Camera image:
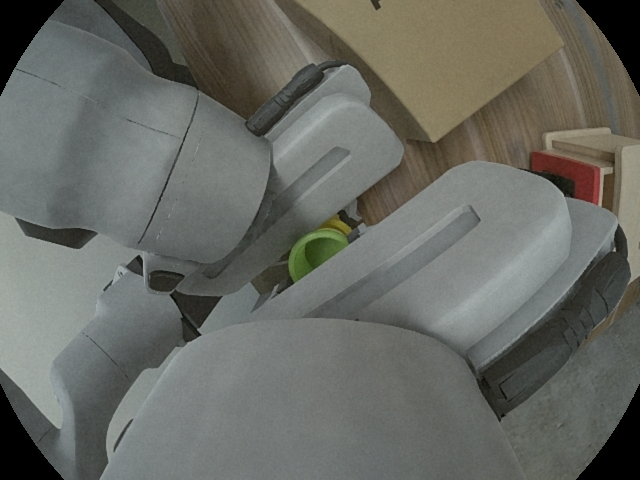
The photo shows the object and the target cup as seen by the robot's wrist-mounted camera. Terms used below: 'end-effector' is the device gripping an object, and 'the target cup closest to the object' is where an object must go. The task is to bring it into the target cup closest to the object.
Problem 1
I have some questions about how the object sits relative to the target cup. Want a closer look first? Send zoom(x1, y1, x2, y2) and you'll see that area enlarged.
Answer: zoom(280, 200, 390, 310)
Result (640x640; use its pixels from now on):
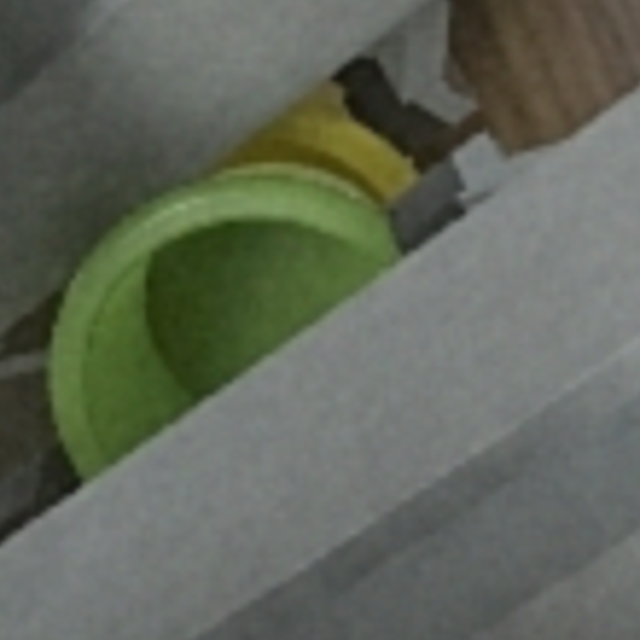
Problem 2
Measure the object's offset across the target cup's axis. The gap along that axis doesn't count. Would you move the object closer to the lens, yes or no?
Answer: No
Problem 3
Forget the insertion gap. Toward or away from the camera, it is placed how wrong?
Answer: Too much toward the camera
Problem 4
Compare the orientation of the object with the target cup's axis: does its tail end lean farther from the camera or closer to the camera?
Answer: Closer
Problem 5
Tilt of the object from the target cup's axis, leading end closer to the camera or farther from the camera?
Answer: Farther
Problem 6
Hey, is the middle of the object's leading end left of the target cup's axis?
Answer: No
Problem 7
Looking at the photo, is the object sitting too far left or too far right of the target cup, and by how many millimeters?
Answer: Too far right, 2.1 mm
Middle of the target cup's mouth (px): (266, 279)
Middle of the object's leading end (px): (276, 298)
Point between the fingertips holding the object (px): (258, 367)
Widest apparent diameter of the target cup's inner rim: 298 px
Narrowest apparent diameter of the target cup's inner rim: 263 px
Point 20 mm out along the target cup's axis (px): (249, 345)
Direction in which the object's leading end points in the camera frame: [0.08, -0.25, 0.97]
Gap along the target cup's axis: 9.5 mm
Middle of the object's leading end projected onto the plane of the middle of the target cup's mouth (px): (283, 269)
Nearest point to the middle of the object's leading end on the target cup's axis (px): (258, 309)
